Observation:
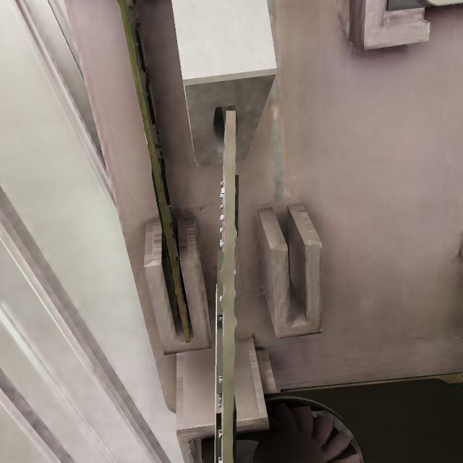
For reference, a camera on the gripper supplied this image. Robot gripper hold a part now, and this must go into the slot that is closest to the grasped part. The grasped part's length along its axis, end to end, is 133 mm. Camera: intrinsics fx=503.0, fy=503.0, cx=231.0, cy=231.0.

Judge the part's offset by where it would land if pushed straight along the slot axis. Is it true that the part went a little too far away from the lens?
No
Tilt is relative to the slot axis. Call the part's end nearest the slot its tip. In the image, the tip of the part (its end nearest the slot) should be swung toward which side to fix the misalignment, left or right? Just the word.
left
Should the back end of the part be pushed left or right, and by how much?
Right, 9°
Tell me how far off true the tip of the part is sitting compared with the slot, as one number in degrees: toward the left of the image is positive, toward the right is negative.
-9°
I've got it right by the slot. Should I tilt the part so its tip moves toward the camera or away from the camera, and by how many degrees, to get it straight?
Tip away from the camera, 2°
